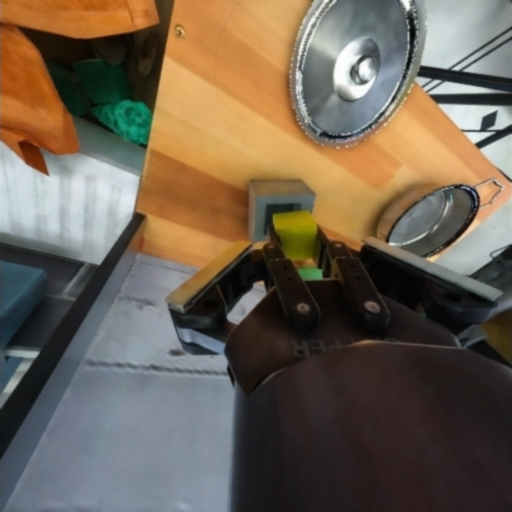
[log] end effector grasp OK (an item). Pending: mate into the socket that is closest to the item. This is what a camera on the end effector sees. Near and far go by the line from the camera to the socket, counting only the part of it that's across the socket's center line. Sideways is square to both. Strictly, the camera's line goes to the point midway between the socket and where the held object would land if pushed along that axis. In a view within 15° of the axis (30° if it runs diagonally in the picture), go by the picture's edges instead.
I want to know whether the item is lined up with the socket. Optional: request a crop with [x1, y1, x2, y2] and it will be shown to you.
[240, 170, 340, 270]
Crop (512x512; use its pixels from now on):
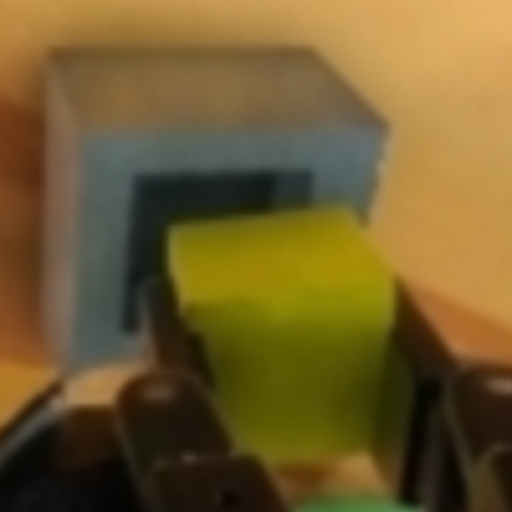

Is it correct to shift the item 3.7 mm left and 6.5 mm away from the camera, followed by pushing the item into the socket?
No. That move goes the wrong way. Tilt the item's back end 4° right and 8° away from the camera, pivoting on its leading end. Turn it 9° clockwise, as seen from its back end. Shift the item 3.7 mm left and 6.5 mm toward the camera. Then guide it straight in.

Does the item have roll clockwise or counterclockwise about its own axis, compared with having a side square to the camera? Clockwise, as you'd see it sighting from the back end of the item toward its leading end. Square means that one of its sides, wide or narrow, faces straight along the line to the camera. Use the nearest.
Clockwise

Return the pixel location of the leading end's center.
x=260, y=295

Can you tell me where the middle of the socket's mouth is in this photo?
x=214, y=255

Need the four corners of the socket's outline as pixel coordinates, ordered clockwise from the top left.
x=133, y=173, x=316, y=169, x=285, y=328, x=120, y=335

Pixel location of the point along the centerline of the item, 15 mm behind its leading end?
x=275, y=336

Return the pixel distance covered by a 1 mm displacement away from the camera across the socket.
5.0

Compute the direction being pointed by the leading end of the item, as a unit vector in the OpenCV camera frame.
[-0.01, -0.55, 0.84]

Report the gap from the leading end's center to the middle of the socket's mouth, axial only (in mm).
7.6

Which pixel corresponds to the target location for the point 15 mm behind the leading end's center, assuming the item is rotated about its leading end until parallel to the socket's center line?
x=286, y=343

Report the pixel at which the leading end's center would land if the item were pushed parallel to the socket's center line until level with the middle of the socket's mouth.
x=248, y=273

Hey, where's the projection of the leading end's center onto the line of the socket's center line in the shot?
x=225, y=277
